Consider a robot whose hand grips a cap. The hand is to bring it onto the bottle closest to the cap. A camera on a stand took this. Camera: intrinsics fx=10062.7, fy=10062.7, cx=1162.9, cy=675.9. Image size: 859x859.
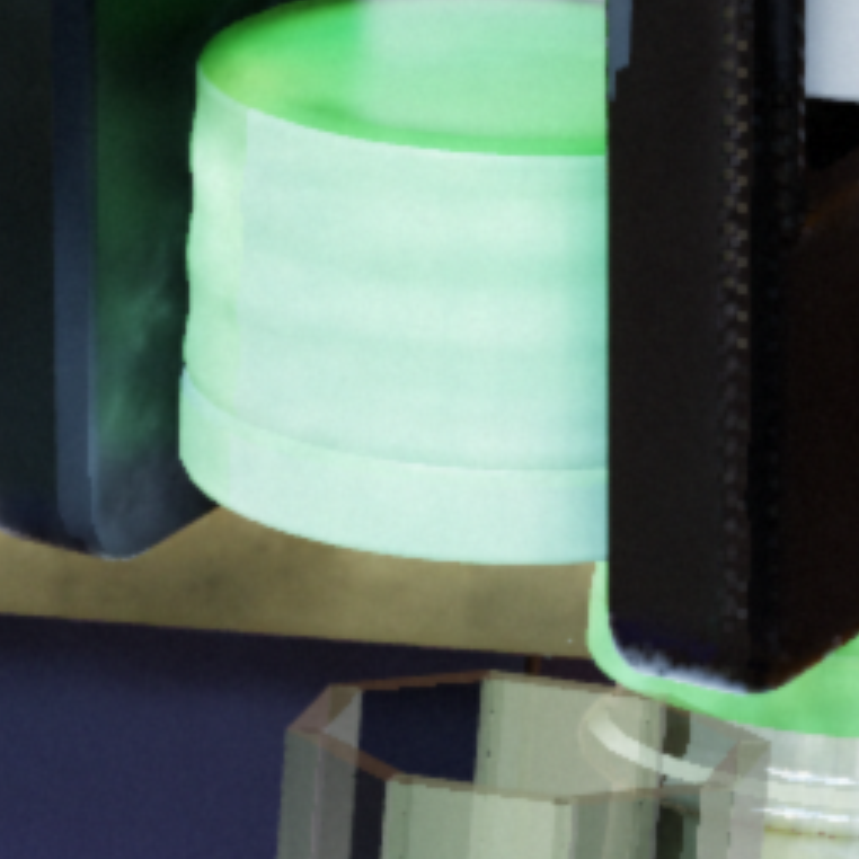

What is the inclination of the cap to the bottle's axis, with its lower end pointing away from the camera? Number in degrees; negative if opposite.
4
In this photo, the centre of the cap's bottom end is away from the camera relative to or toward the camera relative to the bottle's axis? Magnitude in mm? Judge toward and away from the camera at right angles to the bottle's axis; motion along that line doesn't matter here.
Away, 1 mm
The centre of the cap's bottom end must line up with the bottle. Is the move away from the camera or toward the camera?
Toward
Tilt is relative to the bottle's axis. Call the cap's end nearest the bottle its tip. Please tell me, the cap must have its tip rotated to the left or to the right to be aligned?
To the left.
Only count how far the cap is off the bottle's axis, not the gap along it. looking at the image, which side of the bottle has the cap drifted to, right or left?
left
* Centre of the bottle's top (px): (530,736)
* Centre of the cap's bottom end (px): (486,470)
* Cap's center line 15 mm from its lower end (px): (502,125)
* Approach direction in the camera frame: [-0.09, 0.96, 0.26]
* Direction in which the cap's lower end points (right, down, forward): [-0.06, 0.95, 0.32]
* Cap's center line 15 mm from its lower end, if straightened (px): (513,120)
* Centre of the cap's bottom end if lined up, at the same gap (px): (550,482)
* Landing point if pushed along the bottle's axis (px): (467,723)
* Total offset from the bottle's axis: 3 mm
